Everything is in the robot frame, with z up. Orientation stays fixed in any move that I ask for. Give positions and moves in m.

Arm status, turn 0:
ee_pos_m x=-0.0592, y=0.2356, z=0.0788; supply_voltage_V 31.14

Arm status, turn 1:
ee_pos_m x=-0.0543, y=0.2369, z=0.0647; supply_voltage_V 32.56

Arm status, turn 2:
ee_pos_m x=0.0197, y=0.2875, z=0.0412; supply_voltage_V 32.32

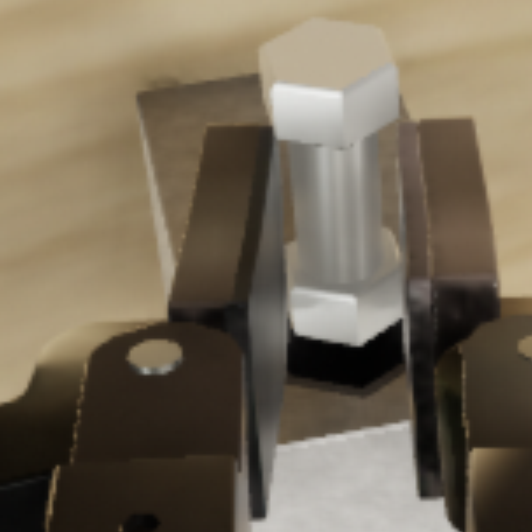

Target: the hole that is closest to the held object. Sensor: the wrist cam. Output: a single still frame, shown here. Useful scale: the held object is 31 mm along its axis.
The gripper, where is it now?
x=0.0197, y=0.2875, z=0.0412
